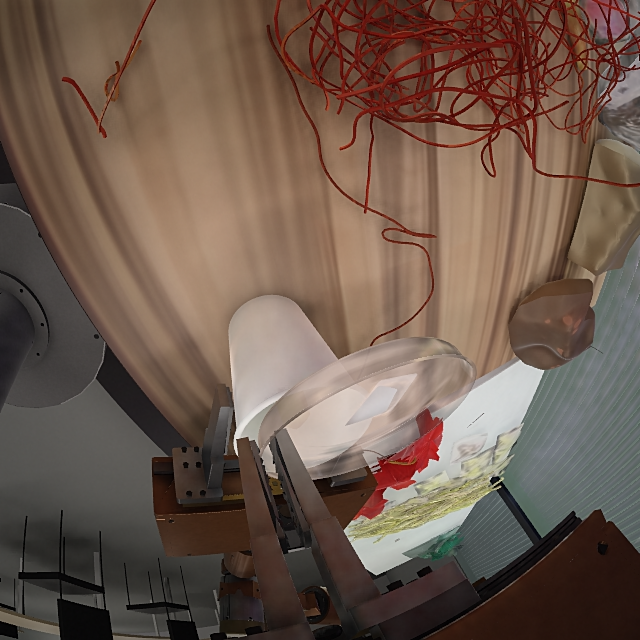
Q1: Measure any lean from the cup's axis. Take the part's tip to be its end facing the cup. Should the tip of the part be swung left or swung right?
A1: It should be swung left.
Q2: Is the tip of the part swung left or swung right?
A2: It's swung right.
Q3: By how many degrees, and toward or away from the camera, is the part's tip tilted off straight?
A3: 9 degrees, toward the camera.
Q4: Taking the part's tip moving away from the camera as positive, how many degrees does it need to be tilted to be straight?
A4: 9°
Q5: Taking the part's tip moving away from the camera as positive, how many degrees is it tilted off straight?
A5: -9°
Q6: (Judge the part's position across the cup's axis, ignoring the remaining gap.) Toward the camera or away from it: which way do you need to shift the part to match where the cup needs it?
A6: Away
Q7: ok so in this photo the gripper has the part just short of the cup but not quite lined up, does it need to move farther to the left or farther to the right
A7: farther to the left
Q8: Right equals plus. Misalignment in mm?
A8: 26.9 mm
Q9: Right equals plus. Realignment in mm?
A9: -26.9 mm
